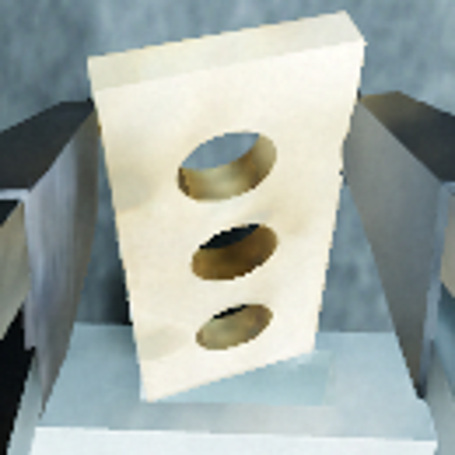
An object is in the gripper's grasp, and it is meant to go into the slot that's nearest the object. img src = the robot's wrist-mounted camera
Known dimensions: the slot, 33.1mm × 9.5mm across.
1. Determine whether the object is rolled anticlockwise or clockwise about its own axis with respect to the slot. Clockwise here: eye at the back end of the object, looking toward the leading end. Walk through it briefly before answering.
Across its leading end, its midline runs from x=144, y=385 to x=306, y=337
Matched to the slot, that would run from x=142, y=358 to x=312, y=363
So it's rolled about 19° anticlockwise
Final answer: Anticlockwise

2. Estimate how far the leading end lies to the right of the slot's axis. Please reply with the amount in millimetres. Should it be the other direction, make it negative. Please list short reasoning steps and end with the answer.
Leading end at x=227, y=360, slot at x=239, y=374
Gap along the axis ≈ 5.1 mm
Pushed straight in, it lands at x=227, y=374
Its miss has a component of 11.9 px to the left
Scale that way ≈ 5.83 px/mm
Offset = 11.9 / 5.83 = 2.0 mm
Final answer: -2.0

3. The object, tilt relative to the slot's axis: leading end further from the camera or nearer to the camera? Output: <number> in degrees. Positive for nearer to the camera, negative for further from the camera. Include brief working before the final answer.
If it were straight, the object would be seen about 24° from end-on
It's seen about 26° from end-on
Its back end leans 26 - 24 = 2° further from the camera, so its leading end points nearer to the camera
Final answer: 2

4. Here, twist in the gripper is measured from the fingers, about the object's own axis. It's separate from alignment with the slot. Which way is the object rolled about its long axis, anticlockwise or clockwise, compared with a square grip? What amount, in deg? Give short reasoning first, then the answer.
Across its leading end, its midline runs from x=144, y=385 to x=306, y=337
Square in the fingers, that would run from x=142, y=361 to x=312, y=360
So it's rolled about 17° anticlockwise
Final answer: Anticlockwise, 17°

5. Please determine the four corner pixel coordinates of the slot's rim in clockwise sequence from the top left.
x=145, y=344, x=333, y=350, x=337, y=406, x=139, y=399

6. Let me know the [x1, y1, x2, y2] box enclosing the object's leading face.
[140, 322, 312, 402]

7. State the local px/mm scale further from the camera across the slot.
5.9

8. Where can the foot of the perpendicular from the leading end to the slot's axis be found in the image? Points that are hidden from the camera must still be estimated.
x=239, y=361
